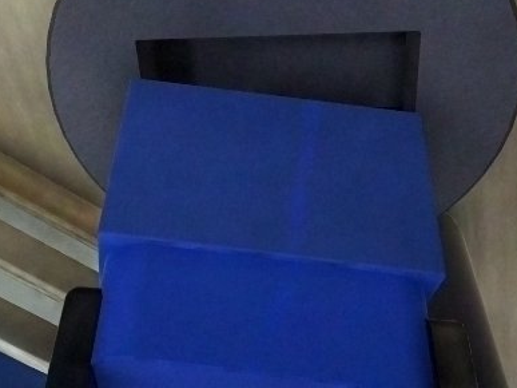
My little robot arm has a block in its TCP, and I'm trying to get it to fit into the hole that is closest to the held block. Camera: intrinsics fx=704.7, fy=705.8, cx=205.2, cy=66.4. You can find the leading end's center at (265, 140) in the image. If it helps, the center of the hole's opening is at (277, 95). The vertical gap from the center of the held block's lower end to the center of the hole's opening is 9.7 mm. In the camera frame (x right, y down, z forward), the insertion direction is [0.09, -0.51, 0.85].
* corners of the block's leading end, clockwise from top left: (130, 77), (420, 113), (382, 194), (128, 163)
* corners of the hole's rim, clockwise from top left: (134, 39), (421, 30), (412, 149), (152, 152)
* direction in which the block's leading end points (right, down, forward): [0.08, -0.71, 0.70]
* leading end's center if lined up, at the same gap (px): (276, 119)
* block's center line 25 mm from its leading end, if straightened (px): (262, 215)
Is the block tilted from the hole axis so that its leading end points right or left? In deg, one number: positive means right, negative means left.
0
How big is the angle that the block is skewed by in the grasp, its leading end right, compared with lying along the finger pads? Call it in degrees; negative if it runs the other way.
0
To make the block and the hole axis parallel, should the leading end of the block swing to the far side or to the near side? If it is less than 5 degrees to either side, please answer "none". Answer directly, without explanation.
far side
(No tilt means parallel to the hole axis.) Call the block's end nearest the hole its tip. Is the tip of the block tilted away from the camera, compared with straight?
No
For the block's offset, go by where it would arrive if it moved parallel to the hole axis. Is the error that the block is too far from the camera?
Yes
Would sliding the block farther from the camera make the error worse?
Yes
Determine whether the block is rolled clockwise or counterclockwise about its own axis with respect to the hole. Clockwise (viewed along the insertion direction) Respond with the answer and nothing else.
clockwise
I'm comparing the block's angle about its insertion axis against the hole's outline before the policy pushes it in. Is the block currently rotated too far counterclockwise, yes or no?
No.
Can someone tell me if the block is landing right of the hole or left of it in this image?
It's landing left of it.
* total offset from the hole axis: 6.3 mm
